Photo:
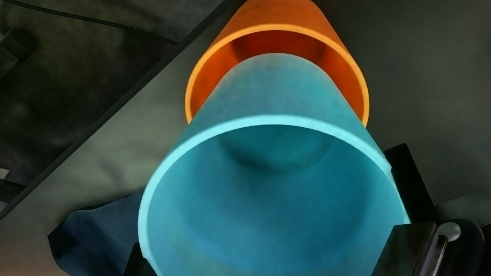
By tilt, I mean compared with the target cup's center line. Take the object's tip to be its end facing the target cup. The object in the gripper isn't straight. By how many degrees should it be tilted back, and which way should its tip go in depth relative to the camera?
5°, tip toward the camera
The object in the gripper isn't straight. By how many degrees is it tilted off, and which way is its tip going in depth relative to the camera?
5°, tip away from the camera
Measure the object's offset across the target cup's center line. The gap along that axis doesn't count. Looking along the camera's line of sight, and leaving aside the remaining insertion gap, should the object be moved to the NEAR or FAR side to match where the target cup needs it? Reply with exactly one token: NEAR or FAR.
FAR
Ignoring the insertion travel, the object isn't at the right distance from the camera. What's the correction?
Move it farther from the camera.
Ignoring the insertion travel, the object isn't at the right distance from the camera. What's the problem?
It's too close to the camera.
